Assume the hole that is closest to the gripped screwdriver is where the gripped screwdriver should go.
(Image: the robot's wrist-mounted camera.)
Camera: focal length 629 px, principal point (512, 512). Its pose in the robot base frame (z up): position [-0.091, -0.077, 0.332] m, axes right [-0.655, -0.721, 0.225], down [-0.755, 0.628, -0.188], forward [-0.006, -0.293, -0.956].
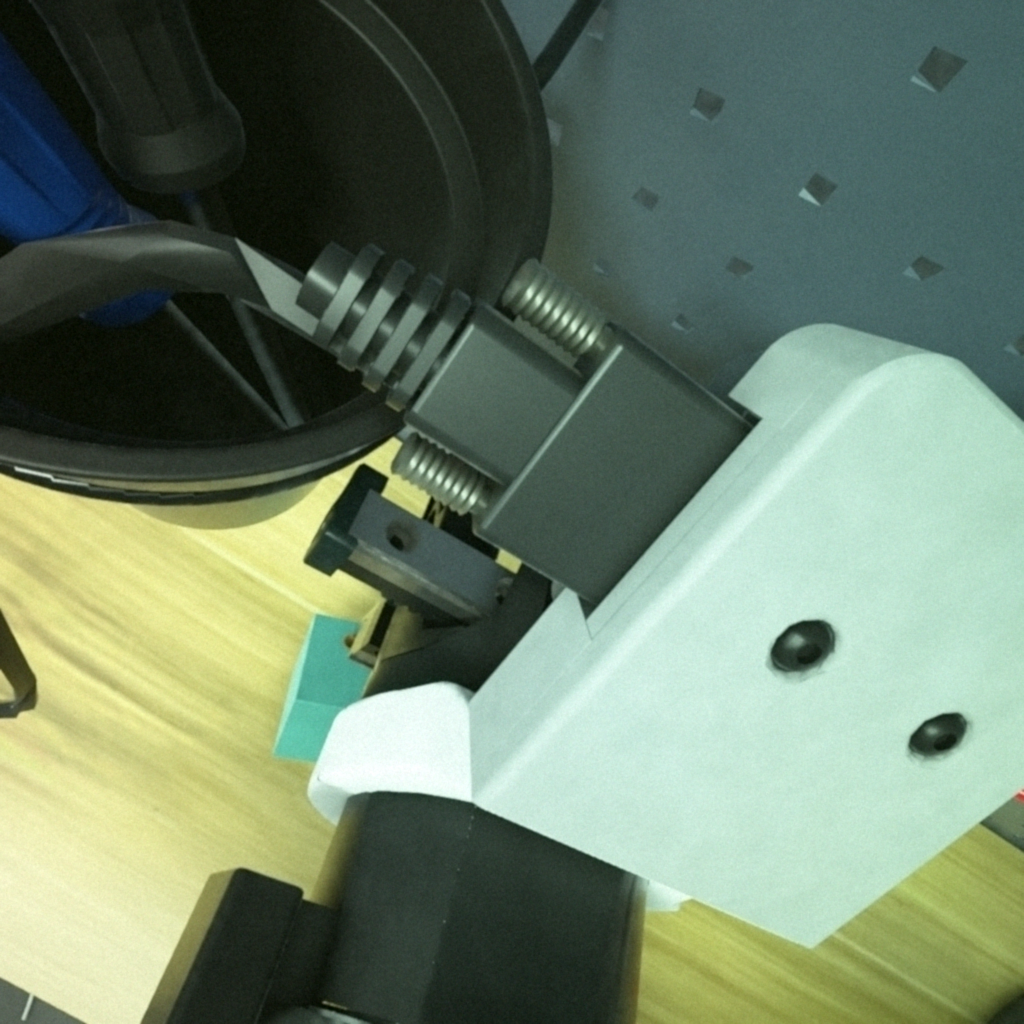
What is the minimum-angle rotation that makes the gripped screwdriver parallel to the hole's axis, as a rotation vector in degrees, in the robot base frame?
[-1, 11, 7]
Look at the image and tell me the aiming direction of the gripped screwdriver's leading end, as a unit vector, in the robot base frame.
[-0.01, 0.55, -0.83]
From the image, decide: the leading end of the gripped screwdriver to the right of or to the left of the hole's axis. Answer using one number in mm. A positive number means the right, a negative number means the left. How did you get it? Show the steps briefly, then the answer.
Leading end at (354, 635), hole at (352, 641)
Gap along the axis ≈ 4.0 mm
Pushed straight in, it lands at (351, 640)
Its miss has a component of 1.0 px to the left
Scale that way ≈ 2.4 px/mm
Offset = 1.0 / 2.4 = 0.4 mm
Answer: -0.4
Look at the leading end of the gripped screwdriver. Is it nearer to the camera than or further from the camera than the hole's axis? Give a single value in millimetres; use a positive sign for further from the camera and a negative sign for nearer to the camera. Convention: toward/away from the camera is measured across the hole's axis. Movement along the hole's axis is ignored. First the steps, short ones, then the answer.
Leading end at (354, 635), hole at (352, 641)
Gap along the axis ≈ 4.0 mm
Pushed straight in, it lands at (351, 640)
Its miss has a component of 1.0 px further from the camera
Scale that way ≈ 2.06 px/mm
Offset = 1.0 / 2.06 = 0.5 mm
Answer: 0.5
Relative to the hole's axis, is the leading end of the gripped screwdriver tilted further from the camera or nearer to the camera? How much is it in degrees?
Can't tell exactly from this view: probably between 21° nearer and 10° further. I'd look again from closer, or from another side.
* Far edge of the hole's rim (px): (355, 635)
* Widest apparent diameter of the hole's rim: 16 px
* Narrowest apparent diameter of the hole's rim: 14 px
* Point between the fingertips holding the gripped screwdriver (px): (589, 399)
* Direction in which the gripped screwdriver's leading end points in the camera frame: [-0.58, 0.51, 0.64]
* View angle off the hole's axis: 34°
